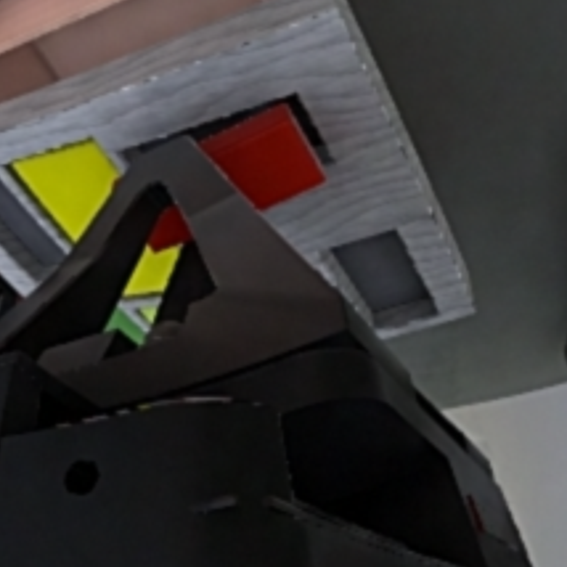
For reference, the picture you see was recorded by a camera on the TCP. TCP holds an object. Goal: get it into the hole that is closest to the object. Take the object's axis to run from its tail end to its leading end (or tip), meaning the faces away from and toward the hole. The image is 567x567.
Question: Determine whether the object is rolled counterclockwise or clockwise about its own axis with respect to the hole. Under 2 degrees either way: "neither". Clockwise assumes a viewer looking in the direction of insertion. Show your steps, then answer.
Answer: Across its leading end, its midline runs from (134, 207) to (304, 133)
Matched to the hole, that would run from (133, 207) to (304, 133)
So it's rolled about 1° counterclockwise
Final answer: neither

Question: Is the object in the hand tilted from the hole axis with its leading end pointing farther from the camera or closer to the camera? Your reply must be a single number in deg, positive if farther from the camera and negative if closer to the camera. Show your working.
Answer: Leading end at (216, 173)
10 mm back along its center line: (217, 201)
If it were straight, that would be at (210, 205)
The difference has a component of 4.7 px closer to the camera
At about 3.2 px/mm, that's 4.7 / 3.2 = 1.5 mm
Its tail end leans asin(1.5 / 10) = 9° that way, so its leading end points farther from the camera
Final answer: 9

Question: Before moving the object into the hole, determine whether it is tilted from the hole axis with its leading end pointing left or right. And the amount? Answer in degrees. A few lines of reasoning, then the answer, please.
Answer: Leading end at (216, 173)
10 mm back along its center line: (217, 201)
If it were straight, that would be at (210, 205)
The difference has a component of 6.5 px right
At about 4.81 px/mm, that's 6.5 / 4.81 = 1.4 mm
Its tail end leans asin(1.4 / 10) = 8° that way, so its leading end points left
Final answer: 8 degrees left

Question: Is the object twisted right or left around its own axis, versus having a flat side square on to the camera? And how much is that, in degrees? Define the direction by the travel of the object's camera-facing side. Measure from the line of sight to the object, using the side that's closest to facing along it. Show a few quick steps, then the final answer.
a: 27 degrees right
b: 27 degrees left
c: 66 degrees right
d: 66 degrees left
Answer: Across its leading end, its midline runs from (134, 207) to (304, 133)
Square to the camera, that would run from (119, 174) to (312, 168)
So it's rolled about 27° left
Final answer: b
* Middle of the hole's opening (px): (223, 159)
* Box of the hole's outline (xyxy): [115, 92, 335, 212]
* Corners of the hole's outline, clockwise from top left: (115, 151), (295, 92), (335, 163), (163, 212)
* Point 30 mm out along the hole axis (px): (204, 260)
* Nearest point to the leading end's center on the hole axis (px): (220, 175)
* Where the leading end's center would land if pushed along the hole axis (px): (219, 158)
